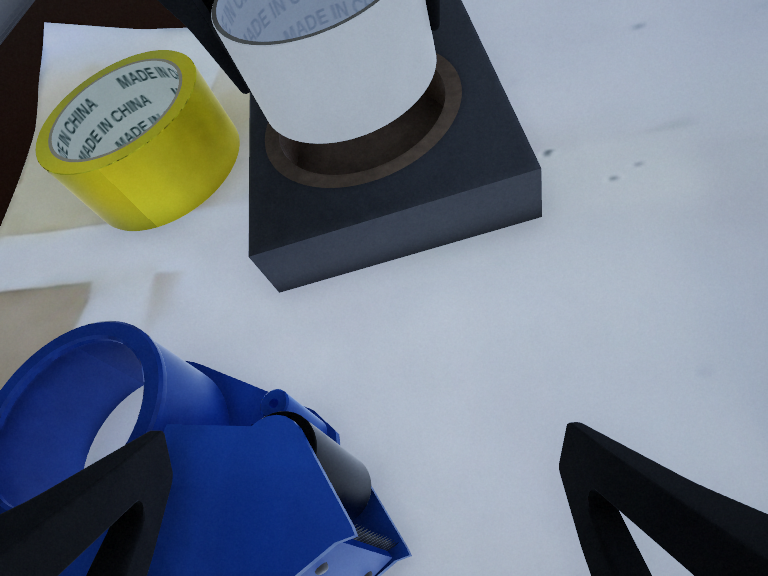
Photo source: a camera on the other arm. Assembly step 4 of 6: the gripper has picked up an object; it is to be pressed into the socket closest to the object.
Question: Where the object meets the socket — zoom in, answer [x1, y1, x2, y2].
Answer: [200, 0, 510, 310]
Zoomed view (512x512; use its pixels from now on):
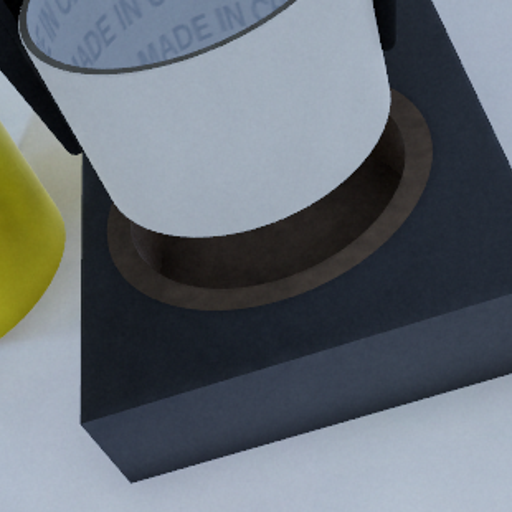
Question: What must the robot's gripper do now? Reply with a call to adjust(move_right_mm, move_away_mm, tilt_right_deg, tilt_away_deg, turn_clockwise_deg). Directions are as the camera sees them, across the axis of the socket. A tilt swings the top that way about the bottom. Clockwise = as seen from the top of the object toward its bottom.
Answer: adjust(-0.1, -0.6, 0, 1, 0)
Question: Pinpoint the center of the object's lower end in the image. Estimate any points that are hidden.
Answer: [243, 128]
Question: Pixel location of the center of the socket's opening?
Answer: [262, 181]
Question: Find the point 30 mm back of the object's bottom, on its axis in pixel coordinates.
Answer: [204, 23]
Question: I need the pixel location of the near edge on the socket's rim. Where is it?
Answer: [297, 273]
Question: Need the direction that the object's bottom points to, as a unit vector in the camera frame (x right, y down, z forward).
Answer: [0.25, 0.50, 0.83]
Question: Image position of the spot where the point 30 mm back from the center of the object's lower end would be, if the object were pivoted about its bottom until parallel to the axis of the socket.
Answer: [202, 22]
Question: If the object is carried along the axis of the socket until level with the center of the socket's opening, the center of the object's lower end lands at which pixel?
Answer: [262, 180]
